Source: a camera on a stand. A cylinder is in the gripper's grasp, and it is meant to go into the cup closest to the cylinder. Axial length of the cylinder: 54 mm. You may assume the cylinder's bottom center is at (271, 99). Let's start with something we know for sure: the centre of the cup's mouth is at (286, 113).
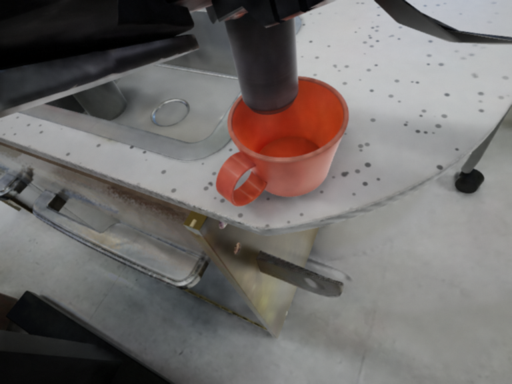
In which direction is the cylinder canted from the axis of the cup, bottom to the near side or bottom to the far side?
Near side
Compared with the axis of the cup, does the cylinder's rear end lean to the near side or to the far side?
Far side
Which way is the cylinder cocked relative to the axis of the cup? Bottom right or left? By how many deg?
1° right
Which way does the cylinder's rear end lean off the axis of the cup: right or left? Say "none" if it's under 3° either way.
none
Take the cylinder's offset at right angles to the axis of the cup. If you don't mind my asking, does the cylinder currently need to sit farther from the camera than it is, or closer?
closer
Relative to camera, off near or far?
Far
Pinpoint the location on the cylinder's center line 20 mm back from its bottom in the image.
(265, 61)
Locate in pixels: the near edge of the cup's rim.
(291, 156)
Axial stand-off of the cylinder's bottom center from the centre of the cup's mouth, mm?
2.2 mm
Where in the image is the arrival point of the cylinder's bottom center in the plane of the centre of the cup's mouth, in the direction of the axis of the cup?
(271, 102)
